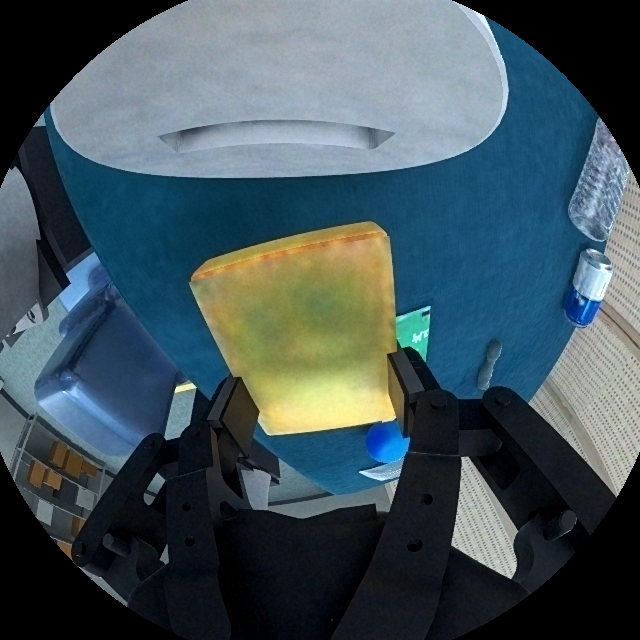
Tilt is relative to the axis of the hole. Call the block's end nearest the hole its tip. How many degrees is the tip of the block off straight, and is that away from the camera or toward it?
10°, toward the camera
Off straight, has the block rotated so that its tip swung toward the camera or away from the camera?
Toward the camera
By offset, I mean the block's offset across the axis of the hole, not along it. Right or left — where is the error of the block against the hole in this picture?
Right
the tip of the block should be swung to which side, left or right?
right
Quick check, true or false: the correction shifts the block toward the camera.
True
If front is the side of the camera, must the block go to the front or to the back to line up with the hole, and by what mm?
To the front, 8 mm.
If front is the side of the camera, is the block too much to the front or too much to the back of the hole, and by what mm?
Too much to the back, 8 mm.
